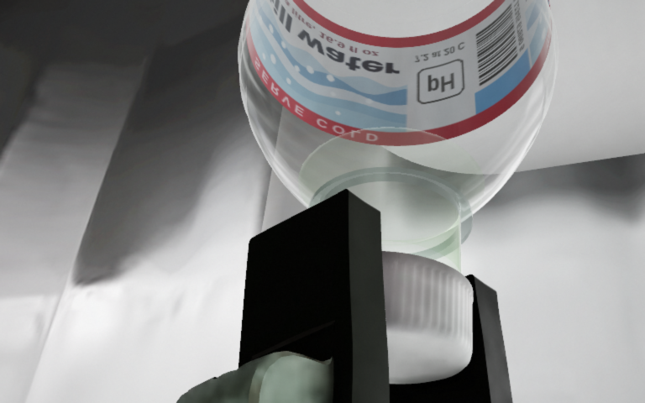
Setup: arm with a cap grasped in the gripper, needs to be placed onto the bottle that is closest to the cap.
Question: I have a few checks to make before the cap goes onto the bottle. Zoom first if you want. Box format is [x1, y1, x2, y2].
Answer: [250, 73, 580, 403]
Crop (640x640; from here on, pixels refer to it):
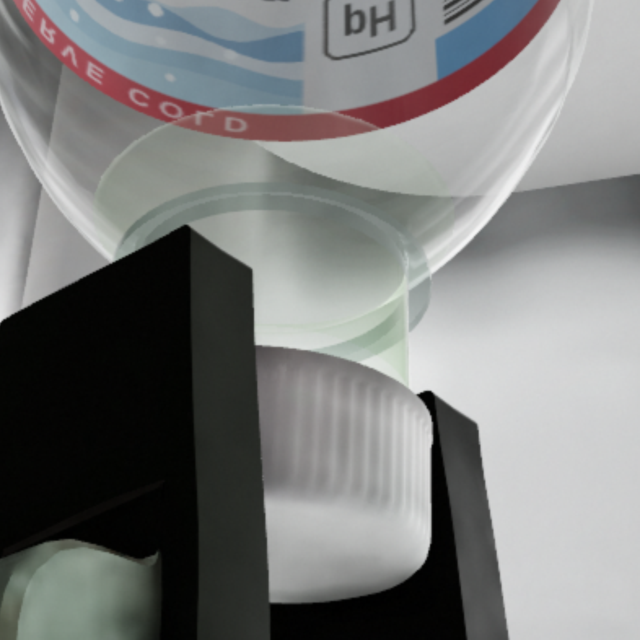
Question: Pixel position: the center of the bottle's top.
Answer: (268, 294)
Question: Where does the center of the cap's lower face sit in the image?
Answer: (263, 422)
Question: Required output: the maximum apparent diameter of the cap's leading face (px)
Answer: 333 px
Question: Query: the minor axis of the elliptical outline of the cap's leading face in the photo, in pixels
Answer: 139 px
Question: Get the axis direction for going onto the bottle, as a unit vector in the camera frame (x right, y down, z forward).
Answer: [0.09, -0.81, 0.58]
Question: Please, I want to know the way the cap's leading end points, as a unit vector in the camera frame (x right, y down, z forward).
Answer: [0.10, -0.85, 0.52]
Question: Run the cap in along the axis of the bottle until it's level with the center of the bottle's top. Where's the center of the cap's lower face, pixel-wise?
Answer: (268, 297)
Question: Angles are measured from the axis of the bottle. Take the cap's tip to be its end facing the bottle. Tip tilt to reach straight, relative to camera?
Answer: 4.2° away from the camera.
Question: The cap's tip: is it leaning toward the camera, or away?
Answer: toward
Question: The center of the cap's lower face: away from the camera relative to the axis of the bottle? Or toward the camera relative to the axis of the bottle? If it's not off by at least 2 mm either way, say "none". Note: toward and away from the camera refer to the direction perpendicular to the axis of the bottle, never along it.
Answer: none
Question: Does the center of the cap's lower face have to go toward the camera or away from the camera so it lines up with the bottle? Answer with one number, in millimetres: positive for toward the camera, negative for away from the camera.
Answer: +0.4
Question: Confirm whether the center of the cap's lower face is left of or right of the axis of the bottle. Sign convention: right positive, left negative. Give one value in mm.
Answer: 0.0
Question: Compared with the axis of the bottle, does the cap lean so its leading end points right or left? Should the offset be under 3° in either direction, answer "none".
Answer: none
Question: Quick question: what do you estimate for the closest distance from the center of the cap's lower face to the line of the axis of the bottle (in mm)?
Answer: 0.4 mm
